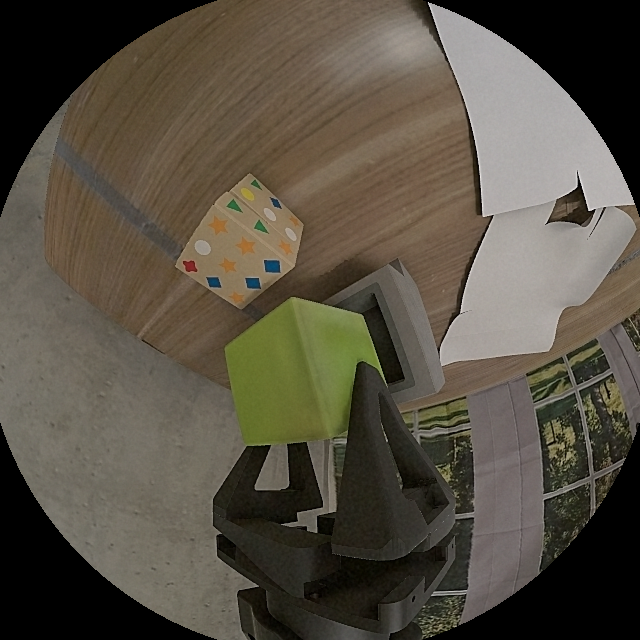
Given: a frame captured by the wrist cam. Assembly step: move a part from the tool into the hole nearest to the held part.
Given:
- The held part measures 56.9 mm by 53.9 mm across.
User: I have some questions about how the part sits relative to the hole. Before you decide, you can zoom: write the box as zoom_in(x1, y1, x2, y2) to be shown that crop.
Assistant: zoom_in(150, 270, 410, 530)
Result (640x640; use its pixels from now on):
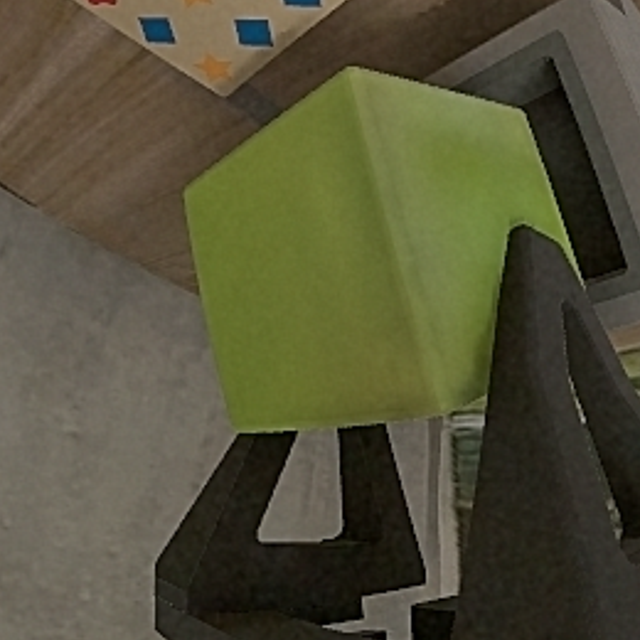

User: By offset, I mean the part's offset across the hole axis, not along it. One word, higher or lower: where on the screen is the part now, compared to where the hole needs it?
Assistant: lower

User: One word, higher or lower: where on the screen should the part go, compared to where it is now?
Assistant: higher

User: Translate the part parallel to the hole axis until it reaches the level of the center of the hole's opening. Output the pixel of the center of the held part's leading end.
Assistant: (488, 250)

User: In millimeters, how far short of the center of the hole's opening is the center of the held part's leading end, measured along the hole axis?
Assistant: 11.6 mm

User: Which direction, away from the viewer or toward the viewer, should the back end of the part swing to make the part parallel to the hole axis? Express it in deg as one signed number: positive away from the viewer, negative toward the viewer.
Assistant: 0

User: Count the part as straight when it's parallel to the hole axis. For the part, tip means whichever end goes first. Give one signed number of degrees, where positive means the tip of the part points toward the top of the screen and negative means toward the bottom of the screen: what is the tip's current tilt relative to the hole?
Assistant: -2

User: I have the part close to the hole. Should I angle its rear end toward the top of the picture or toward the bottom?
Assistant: Bottom

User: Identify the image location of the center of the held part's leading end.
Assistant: (463, 255)

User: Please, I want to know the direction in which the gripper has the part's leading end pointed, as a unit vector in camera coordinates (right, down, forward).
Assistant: [0.62, 0.10, 0.78]

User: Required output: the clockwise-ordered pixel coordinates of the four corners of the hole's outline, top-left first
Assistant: (380, 144), (550, 52), (629, 272), (433, 329)

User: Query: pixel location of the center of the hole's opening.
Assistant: (489, 201)

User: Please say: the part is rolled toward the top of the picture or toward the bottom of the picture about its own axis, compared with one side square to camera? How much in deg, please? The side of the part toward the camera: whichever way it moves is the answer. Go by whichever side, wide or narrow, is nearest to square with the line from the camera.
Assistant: Up, 10°
